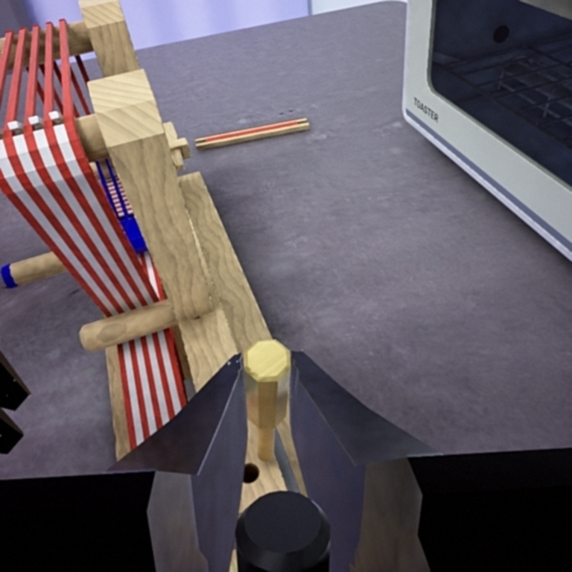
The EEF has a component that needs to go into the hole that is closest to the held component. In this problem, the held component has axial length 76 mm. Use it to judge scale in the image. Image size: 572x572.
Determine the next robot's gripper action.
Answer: Swing the component's rear end 4° to the left and 14° further from the camera, pivoting on its lower end. Shift the component 8 mm to the left and 4 mm nearer to the camera. Then guide it straight in.
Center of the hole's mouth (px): (248, 473)
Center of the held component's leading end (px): (265, 454)
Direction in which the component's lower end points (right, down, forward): [-0.04, 0.58, 0.82]
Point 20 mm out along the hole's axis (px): (239, 444)
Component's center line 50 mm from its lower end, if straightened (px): (243, 369)
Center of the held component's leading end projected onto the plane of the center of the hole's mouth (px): (266, 457)
